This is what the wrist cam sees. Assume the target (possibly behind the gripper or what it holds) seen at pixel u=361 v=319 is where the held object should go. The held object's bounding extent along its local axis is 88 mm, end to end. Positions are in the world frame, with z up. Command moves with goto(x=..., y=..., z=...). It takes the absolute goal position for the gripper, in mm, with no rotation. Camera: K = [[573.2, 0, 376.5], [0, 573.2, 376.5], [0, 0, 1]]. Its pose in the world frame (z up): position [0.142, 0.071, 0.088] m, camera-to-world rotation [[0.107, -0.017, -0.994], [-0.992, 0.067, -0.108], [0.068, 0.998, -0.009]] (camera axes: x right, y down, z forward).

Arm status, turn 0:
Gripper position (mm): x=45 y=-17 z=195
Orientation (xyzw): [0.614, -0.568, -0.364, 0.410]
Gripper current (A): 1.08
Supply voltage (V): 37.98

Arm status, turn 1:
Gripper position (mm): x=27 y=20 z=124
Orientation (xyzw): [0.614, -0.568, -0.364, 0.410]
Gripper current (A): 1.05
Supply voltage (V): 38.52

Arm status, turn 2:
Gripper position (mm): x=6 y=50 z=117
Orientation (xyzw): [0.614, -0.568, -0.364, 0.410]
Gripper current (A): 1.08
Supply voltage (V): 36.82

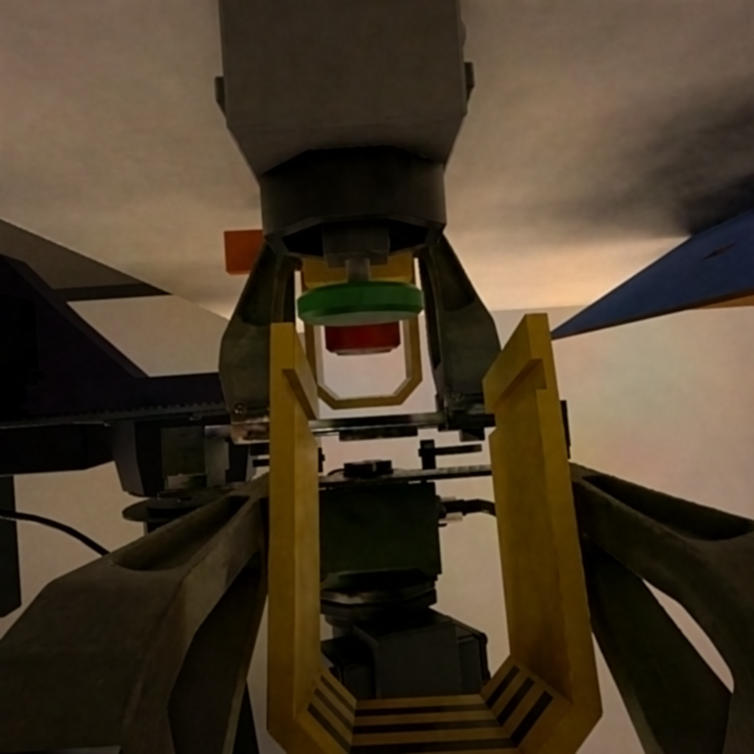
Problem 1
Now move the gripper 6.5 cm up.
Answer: goto(x=6, y=50, z=182)
